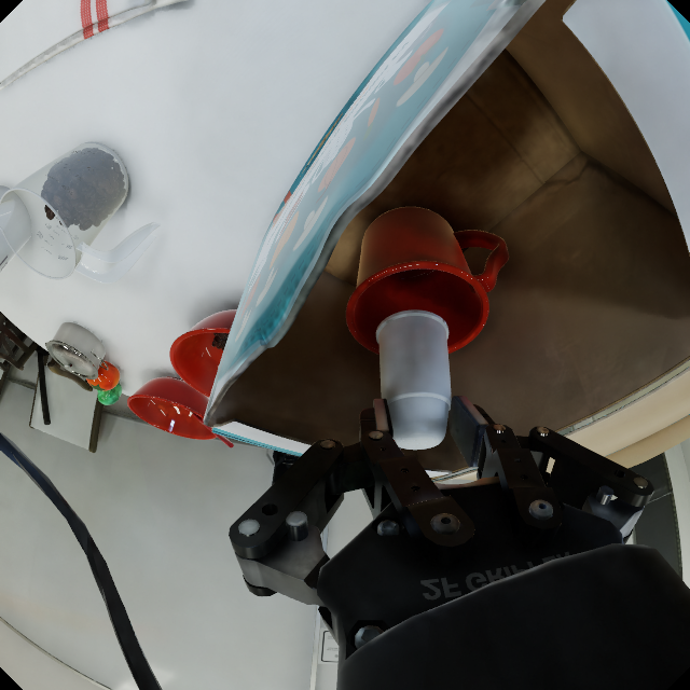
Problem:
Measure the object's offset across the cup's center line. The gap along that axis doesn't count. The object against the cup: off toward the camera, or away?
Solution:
away
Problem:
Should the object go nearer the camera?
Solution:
Yes
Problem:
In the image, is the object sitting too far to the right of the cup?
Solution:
No
